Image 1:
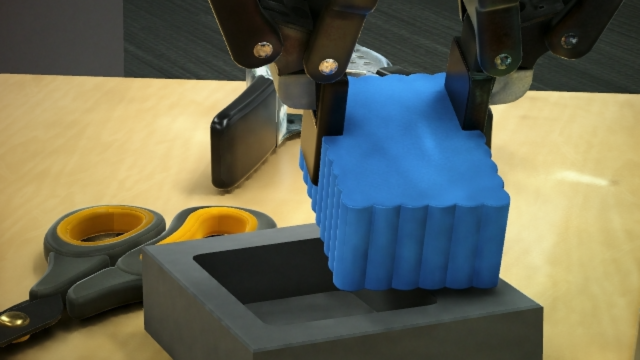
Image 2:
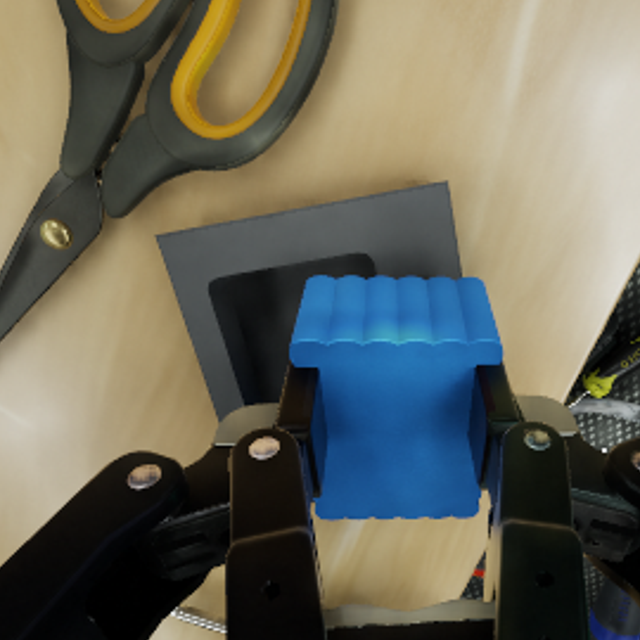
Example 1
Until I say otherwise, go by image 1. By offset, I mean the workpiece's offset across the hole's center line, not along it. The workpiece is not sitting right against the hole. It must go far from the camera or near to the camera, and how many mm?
Near to the camera, by 9.2 mm.
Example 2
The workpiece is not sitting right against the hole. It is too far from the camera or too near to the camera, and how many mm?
Too far from the camera, by 9.2 mm.
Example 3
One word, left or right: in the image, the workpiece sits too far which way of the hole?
right
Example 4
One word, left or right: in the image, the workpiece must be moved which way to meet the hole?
left
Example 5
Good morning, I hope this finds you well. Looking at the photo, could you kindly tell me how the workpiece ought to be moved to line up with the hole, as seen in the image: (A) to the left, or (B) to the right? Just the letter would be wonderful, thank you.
A
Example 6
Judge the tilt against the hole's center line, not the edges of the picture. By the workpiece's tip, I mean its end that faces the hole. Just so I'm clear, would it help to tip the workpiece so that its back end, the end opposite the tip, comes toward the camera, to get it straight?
No
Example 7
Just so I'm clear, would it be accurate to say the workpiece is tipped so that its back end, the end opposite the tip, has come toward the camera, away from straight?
Yes
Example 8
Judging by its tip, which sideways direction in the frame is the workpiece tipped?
Left
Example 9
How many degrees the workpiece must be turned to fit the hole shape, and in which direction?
10.9° counterclockwise
